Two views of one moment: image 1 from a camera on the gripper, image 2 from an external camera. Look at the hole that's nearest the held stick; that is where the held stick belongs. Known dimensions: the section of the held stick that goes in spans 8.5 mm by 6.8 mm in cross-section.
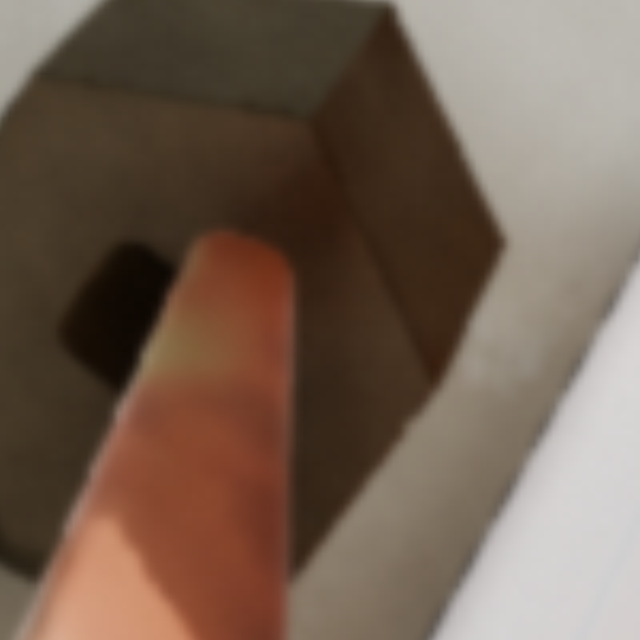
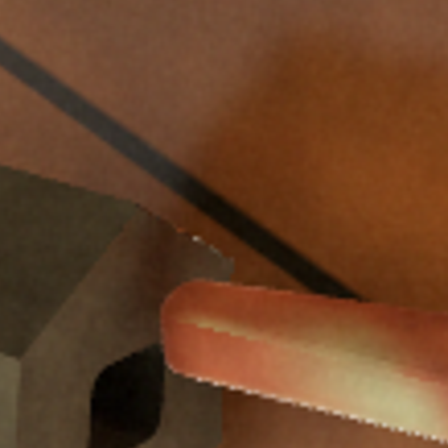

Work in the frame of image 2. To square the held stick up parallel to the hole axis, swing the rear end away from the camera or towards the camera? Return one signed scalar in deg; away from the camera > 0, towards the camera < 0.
-7

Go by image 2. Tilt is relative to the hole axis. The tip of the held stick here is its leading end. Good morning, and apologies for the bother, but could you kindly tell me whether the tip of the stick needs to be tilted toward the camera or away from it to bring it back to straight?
Away

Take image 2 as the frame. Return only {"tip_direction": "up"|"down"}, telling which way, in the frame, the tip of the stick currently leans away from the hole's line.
{"tip_direction": "down"}

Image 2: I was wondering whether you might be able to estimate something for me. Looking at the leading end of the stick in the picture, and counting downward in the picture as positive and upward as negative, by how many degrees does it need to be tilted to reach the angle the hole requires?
-6°

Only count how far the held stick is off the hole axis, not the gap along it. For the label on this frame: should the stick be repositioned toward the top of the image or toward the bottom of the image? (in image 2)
Bottom

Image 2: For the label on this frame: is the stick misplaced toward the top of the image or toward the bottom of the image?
Top

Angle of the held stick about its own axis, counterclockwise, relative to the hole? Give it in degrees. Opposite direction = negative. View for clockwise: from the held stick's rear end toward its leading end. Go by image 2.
15
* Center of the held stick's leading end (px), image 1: (234, 280)
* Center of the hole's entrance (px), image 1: (153, 336)
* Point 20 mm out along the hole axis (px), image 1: (59, 472)
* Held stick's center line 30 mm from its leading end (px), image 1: (180, 526)
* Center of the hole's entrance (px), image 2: (127, 404)
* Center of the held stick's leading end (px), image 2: (168, 323)
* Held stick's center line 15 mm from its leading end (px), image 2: (334, 354)
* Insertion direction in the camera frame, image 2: [-0.87, -0.22, 0.44]
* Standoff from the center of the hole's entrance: 2.3 mm
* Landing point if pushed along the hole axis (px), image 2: (145, 316)
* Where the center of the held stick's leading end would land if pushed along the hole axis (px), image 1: (243, 266)
